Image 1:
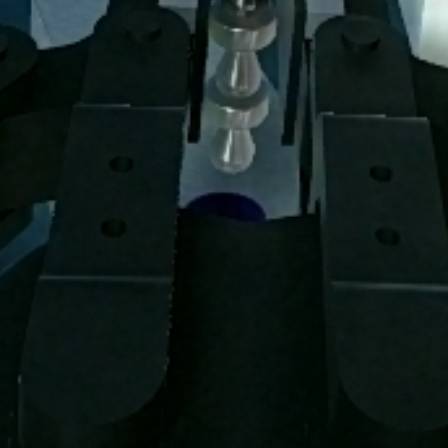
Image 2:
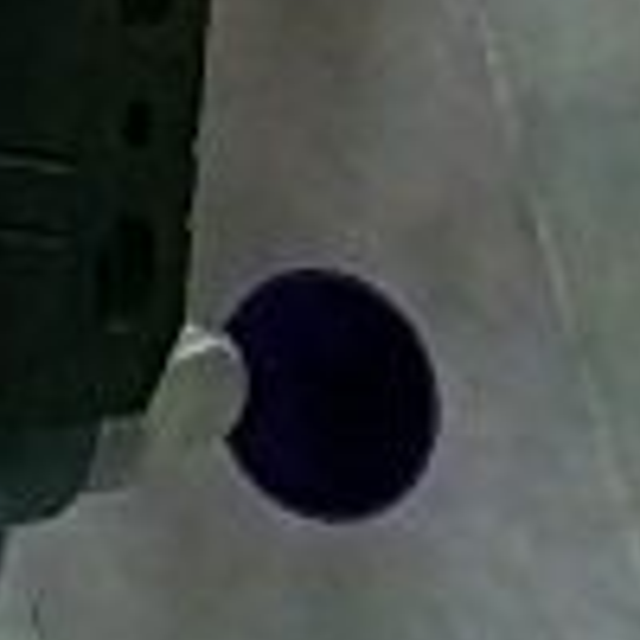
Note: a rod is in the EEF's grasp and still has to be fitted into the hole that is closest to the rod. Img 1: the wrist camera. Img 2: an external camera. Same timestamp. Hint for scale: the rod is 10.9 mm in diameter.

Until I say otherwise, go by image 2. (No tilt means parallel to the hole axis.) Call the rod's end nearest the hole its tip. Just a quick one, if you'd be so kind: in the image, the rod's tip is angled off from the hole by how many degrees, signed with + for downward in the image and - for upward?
+7°

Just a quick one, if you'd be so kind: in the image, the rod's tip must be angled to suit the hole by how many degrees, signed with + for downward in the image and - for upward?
-7°
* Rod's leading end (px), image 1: (230, 162)
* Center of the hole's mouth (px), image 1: (223, 217)
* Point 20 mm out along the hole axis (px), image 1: (229, 117)
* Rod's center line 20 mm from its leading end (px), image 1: (238, 67)
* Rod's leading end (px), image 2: (203, 380)
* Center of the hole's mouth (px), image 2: (325, 396)
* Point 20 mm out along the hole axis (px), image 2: (157, 467)
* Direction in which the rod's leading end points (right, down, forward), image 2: [0.51, -0.07, 0.86]
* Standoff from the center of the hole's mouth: 14 mm
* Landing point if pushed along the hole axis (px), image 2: (317, 333)
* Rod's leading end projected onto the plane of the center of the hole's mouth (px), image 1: (226, 230)
